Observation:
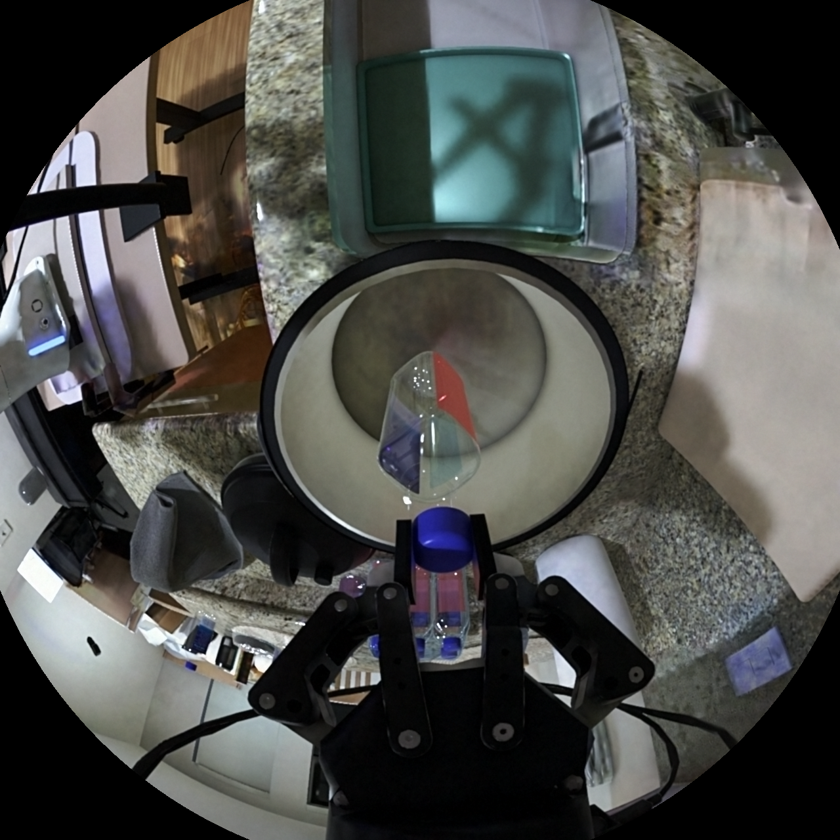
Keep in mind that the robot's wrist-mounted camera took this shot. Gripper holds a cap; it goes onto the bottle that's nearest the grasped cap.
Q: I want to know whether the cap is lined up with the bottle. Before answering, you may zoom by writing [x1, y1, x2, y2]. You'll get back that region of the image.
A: [360, 430, 510, 580]
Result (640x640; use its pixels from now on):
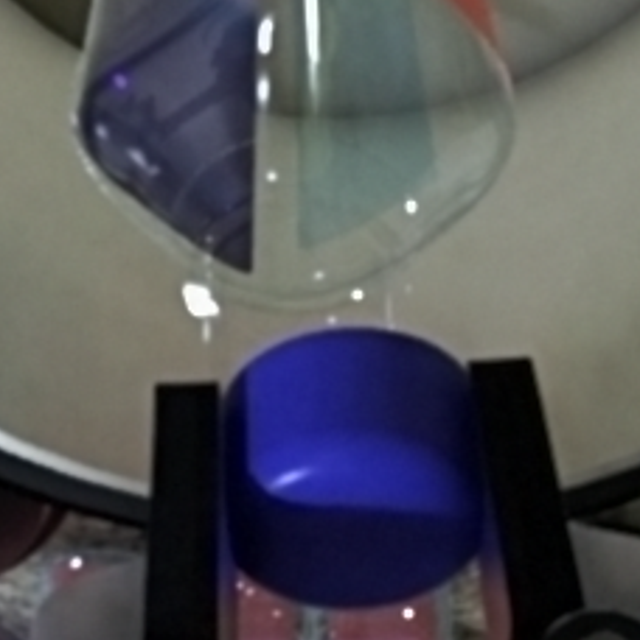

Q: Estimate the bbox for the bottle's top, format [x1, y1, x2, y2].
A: [203, 292, 396, 414]

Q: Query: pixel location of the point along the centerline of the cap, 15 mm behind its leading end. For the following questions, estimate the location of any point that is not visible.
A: (354, 514)

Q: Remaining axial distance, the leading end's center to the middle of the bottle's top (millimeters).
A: 16.7 mm

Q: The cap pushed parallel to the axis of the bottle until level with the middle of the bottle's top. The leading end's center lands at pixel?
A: (344, 316)

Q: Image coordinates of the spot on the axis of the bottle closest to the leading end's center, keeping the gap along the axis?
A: (302, 457)

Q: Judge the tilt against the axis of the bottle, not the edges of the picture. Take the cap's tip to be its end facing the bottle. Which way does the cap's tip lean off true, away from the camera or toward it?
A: Away

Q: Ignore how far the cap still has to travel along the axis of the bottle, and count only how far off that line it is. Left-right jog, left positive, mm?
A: 6.0 mm

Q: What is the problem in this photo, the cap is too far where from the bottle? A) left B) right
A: B

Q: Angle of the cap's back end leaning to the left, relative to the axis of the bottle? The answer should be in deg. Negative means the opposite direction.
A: 0

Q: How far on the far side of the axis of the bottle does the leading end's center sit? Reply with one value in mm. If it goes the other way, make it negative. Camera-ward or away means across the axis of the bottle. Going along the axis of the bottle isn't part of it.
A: -7.7

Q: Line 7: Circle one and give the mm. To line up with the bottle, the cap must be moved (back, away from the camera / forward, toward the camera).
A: Back, away from the camera, 7.7 mm
